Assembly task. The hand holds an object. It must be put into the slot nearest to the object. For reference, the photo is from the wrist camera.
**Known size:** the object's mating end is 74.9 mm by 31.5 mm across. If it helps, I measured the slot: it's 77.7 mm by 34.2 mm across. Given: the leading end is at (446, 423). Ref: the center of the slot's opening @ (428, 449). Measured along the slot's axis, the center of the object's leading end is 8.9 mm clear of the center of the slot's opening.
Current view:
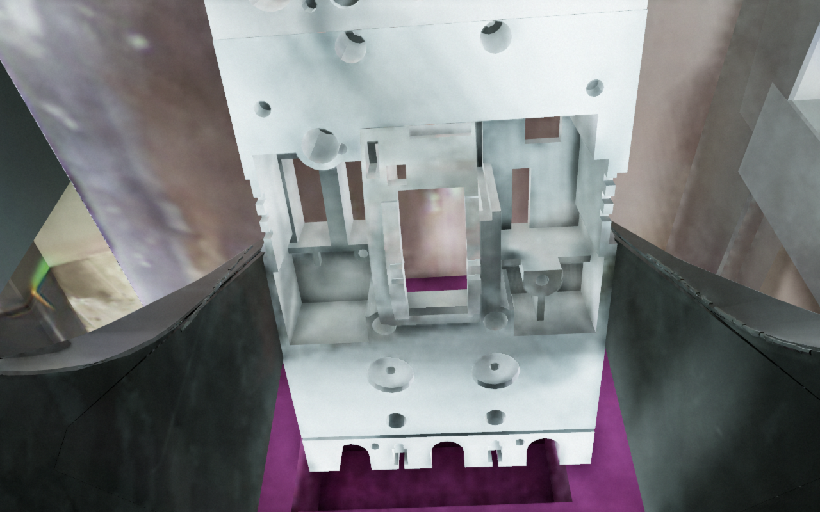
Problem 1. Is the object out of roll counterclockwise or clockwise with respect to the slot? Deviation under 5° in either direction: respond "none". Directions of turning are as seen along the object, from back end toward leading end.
none
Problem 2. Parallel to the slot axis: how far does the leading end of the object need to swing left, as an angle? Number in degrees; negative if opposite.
-1.2
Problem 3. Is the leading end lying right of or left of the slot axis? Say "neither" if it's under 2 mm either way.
right
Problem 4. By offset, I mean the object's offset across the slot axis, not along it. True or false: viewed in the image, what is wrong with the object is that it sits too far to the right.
True
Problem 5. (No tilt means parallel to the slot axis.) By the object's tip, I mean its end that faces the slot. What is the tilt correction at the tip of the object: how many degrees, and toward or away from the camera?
13.0° away from the camera
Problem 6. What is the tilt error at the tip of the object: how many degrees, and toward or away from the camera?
13.0° toward the camera
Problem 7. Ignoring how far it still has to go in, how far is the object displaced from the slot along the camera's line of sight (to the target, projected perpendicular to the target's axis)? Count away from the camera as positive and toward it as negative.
+3 mm
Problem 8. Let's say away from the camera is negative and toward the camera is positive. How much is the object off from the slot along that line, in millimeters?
-3 mm
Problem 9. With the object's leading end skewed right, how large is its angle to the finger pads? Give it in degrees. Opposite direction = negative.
0.7
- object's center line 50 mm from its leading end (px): (438, 281)
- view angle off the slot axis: 27.4°
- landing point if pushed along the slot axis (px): (448, 438)
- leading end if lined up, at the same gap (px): (426, 434)
